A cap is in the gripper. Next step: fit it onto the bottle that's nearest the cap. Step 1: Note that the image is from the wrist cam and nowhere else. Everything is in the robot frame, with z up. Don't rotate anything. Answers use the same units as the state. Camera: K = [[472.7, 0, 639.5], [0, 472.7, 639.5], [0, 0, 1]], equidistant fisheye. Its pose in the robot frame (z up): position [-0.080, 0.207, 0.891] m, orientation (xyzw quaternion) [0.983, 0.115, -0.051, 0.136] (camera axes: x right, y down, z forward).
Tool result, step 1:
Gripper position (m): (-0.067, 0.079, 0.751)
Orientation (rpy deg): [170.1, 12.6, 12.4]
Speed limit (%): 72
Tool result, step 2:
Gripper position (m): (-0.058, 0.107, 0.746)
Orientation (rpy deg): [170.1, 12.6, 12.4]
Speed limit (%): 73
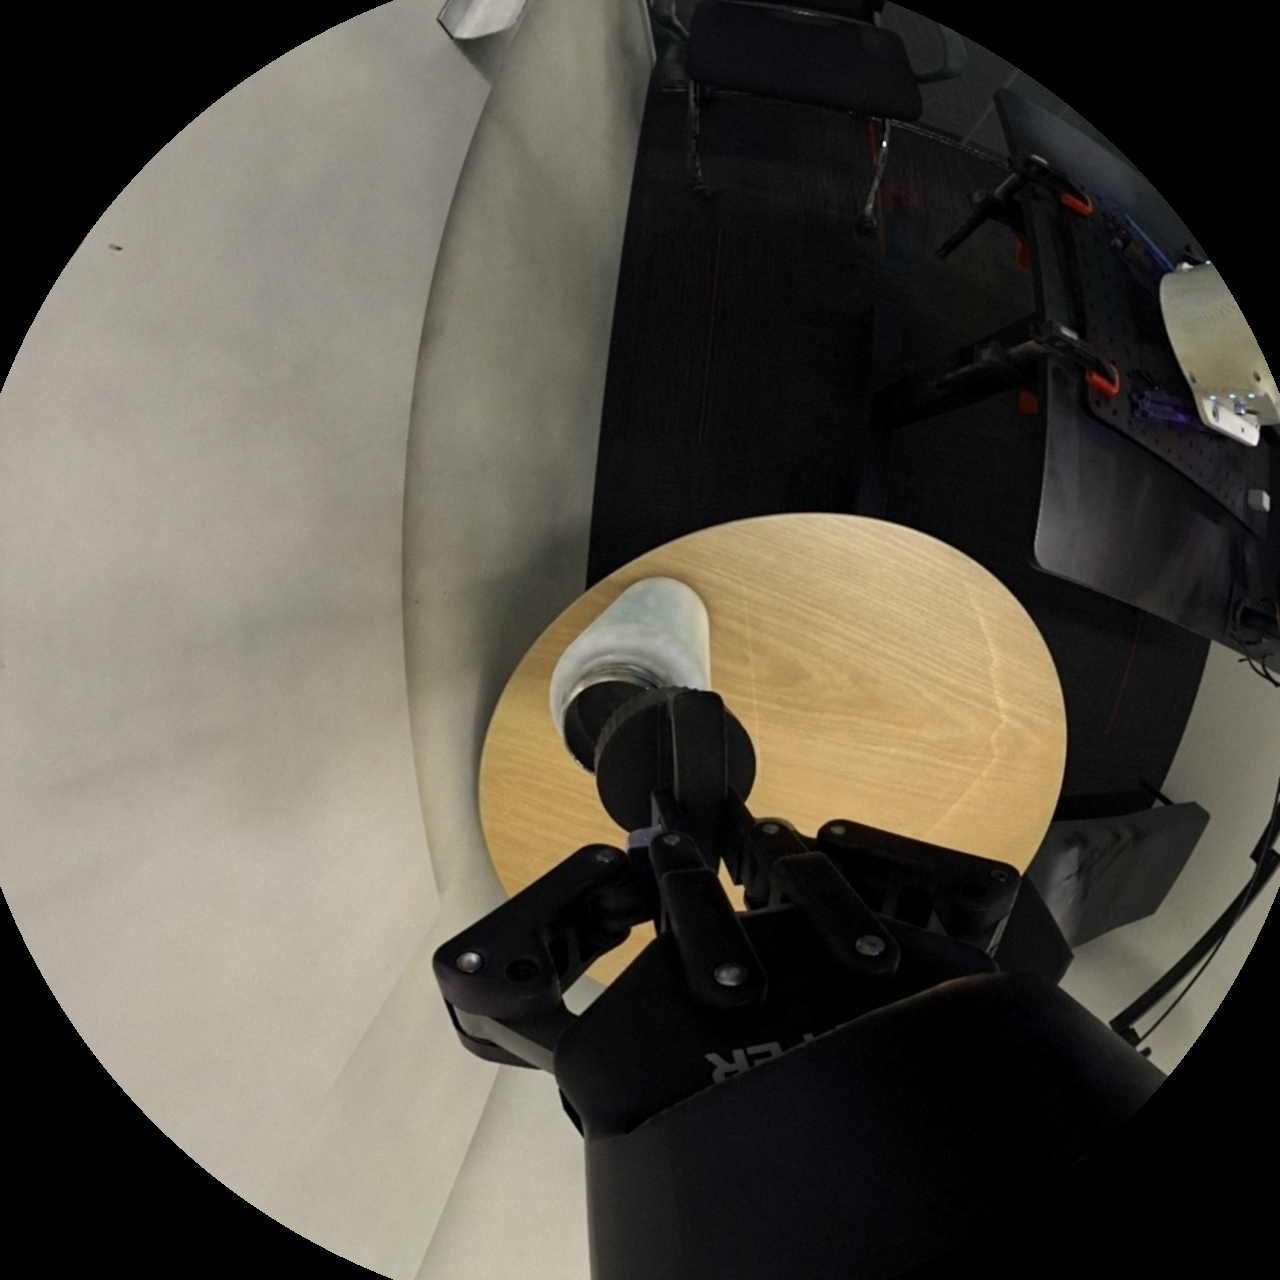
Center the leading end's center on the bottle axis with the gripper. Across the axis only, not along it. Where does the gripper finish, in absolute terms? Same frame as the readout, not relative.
(-0.085, 0.106, 0.746)
